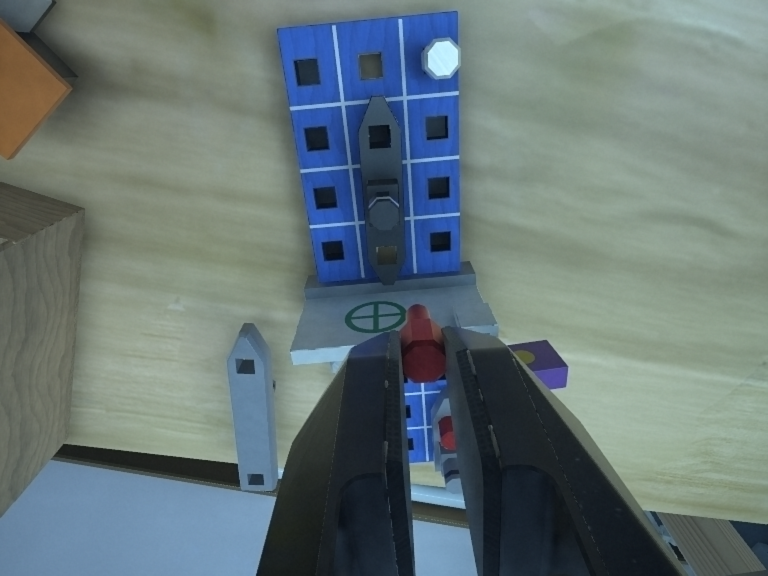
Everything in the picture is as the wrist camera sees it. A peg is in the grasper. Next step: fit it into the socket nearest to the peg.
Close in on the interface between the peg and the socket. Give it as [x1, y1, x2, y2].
[280, 180, 530, 430]
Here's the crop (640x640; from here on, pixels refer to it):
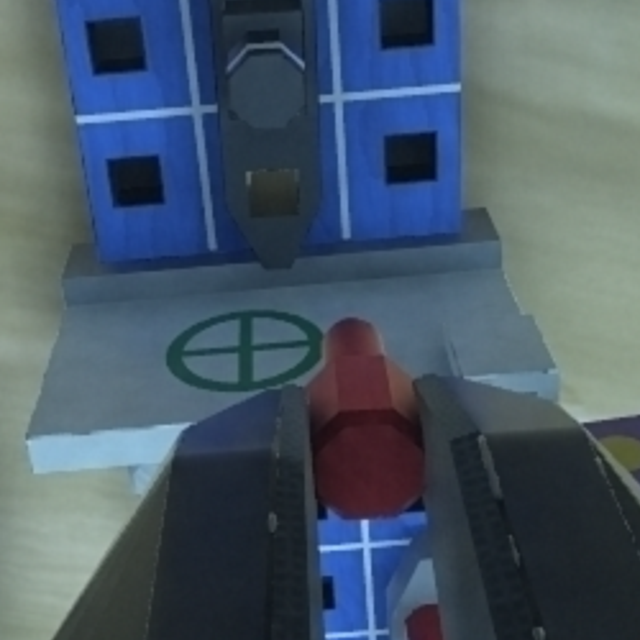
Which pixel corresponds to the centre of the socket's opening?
(273, 193)
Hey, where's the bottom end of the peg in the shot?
(350, 334)
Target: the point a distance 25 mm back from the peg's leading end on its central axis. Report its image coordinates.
(367, 459)
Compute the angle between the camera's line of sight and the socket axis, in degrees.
22.2 degrees
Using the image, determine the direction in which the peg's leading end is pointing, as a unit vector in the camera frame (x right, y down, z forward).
[0.01, -0.39, 0.92]
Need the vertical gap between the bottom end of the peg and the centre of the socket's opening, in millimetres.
53.9 mm
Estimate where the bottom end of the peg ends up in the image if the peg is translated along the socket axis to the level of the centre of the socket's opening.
(321, 157)
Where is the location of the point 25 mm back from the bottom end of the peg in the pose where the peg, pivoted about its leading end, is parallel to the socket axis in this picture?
(373, 474)
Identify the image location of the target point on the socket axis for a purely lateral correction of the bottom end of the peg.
(282, 380)
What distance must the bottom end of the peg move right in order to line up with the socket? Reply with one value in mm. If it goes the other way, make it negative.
-7.8
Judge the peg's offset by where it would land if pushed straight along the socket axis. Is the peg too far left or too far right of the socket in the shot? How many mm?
Right, 7.8 mm
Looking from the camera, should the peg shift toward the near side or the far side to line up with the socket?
Far side
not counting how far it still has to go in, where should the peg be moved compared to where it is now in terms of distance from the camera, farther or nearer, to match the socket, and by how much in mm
farther, 5.0 mm
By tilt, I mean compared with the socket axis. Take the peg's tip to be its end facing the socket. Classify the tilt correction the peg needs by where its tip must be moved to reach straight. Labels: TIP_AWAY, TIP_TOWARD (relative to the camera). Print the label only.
TIP_TOWARD
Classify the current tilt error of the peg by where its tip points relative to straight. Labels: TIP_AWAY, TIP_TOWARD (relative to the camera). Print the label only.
TIP_AWAY
